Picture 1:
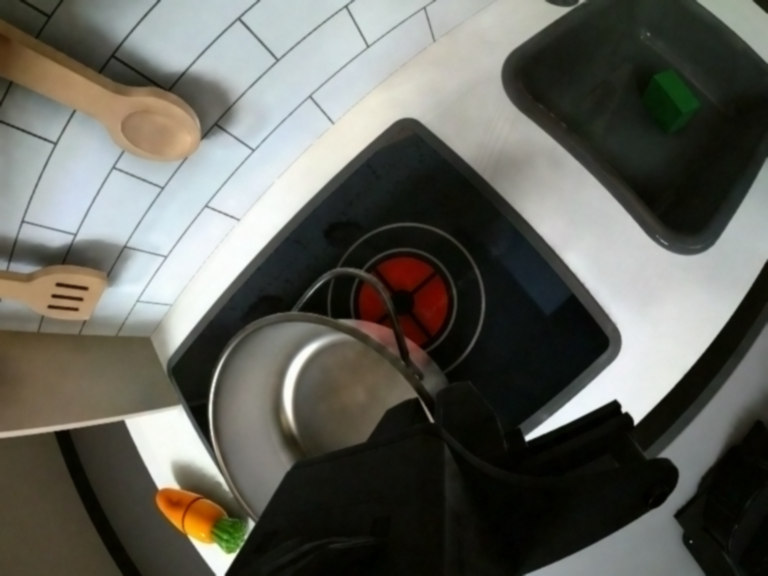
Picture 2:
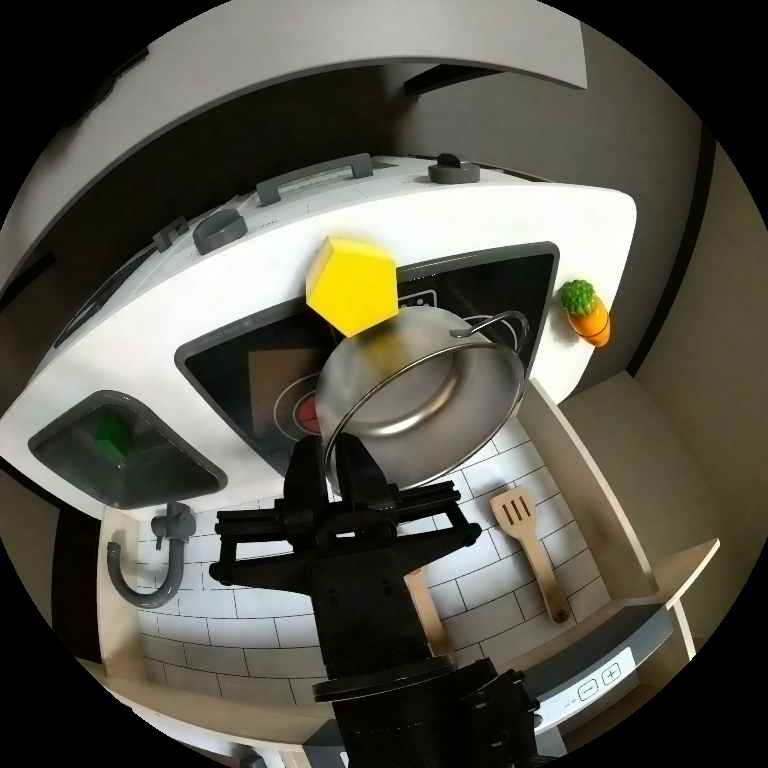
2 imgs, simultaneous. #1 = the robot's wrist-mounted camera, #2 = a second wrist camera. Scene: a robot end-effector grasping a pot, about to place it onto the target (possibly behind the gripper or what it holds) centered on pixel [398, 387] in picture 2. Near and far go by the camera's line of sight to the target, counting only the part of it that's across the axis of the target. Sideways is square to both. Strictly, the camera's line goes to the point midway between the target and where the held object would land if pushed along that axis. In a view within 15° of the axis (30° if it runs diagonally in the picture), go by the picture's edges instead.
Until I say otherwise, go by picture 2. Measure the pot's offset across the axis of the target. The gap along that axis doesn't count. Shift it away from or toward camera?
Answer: Away
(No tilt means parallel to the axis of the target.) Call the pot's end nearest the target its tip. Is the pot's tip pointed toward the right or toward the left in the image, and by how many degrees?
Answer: Toward the left, 7°
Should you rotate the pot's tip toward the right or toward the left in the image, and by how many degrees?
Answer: Toward the right, 7°
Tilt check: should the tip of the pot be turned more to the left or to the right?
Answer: right
